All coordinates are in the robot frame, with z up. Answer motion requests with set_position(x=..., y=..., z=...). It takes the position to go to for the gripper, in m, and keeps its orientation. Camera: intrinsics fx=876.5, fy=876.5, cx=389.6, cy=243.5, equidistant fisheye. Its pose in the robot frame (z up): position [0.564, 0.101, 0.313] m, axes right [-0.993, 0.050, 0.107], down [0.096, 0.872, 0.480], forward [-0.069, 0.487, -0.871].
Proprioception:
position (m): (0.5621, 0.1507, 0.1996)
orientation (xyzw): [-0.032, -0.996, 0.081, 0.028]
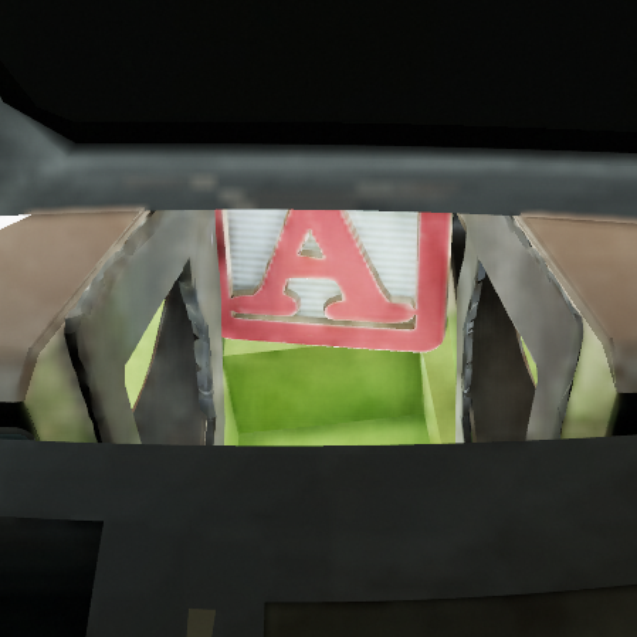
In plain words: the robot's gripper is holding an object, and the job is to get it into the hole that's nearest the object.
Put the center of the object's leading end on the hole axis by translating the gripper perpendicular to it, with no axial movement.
set_position(x=0.5675, y=0.1508, z=0.1975)
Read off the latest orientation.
[-0.032, -0.996, 0.081, 0.028]
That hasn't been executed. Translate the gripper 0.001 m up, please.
set_position(x=0.5621, y=0.1507, z=0.2006)
